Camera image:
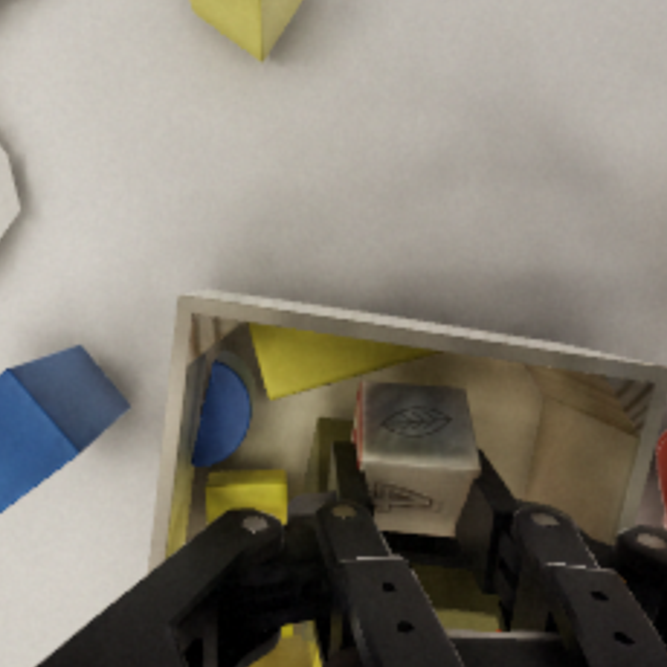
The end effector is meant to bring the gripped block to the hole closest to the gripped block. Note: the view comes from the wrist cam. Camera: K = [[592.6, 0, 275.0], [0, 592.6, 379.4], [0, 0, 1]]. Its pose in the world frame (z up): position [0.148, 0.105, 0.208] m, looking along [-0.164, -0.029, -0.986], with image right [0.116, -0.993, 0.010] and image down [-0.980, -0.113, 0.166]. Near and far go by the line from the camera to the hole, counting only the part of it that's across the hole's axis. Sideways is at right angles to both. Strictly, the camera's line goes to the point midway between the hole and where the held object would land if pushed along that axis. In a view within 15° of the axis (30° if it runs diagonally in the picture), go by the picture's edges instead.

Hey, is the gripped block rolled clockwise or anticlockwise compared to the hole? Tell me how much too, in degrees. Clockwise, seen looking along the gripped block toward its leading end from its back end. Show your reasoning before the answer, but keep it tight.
Across its leading end, its midline runs from [348, 486] to [449, 495]
Matched to the hole, that would run from [348, 488] to [449, 493]
So it's rolled about 2° clockwise
So: Clockwise, 2 degrees
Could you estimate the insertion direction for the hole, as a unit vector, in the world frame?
[-0.84, 0.00, -0.55]
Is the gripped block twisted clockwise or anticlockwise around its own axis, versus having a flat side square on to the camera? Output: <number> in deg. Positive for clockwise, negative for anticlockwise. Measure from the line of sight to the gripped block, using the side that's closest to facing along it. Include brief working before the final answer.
Across its leading end, its midline runs from [348, 486] to [449, 495]
Square to the camera, that would run from [350, 477] to [449, 504]
So it's rolled about 13° anticlockwise
So: -13
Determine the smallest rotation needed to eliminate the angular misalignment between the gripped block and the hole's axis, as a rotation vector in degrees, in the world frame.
[3, -1, -4]
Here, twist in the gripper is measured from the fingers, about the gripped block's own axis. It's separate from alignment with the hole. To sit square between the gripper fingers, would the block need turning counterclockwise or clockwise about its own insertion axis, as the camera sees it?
Counterclockwise
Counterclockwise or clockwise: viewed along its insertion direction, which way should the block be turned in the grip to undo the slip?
It should be turned counterclockwise in the grip.
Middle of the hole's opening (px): [396, 502]
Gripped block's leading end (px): [398, 490]
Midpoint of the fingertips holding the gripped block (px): [401, 475]
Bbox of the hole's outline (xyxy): [341, 453, 458, 557]
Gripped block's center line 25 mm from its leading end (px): [412, 432]
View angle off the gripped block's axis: 39 degrees
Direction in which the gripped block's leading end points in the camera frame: [-0.01, 0.75, 0.67]
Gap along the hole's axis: 4.7 mm
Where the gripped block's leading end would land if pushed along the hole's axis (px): [395, 500]
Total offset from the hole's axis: 0.6 mm
